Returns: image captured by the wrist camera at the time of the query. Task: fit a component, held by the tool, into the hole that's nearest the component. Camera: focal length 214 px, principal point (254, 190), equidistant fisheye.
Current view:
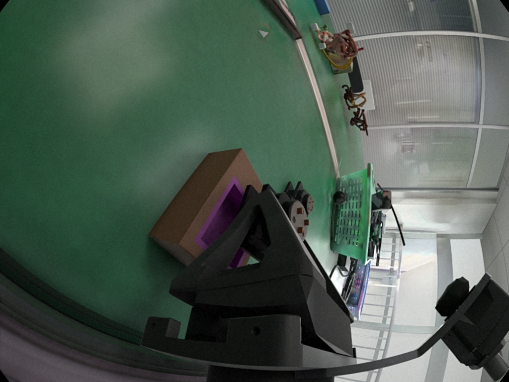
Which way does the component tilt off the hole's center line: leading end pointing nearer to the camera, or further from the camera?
Further

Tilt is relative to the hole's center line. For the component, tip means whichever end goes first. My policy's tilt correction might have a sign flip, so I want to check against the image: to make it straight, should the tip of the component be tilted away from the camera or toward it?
The tip should be tilted toward the camera.

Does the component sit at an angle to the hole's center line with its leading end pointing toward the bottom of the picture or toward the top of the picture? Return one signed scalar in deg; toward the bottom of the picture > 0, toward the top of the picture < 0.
9

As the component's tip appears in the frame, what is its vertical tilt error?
Tip tilted down

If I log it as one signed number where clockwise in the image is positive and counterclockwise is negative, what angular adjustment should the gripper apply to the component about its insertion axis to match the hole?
6°

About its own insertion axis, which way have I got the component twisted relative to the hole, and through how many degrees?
Counterclockwise, through 6 degrees.

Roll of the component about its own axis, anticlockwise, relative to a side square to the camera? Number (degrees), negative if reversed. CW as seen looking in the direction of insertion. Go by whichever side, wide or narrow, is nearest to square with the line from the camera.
-32

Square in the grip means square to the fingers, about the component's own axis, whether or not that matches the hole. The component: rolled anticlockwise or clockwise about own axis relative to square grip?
Anticlockwise

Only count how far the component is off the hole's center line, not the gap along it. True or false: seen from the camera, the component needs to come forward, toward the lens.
True

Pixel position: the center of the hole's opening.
(234, 228)

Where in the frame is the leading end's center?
(254, 225)

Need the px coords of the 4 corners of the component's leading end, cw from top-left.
(246, 184), (274, 215), (262, 264), (227, 240)

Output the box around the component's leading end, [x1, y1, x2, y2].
[227, 184, 274, 264]

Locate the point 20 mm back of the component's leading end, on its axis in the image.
(278, 223)

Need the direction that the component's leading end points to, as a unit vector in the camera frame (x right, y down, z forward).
[-0.80, 0.16, 0.57]

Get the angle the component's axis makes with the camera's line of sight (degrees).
54

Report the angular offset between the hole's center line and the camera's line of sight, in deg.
51

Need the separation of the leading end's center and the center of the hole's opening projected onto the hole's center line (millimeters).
9.4

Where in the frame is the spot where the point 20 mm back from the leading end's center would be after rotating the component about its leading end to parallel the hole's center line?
(279, 228)

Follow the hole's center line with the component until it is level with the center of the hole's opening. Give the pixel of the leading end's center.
(244, 224)
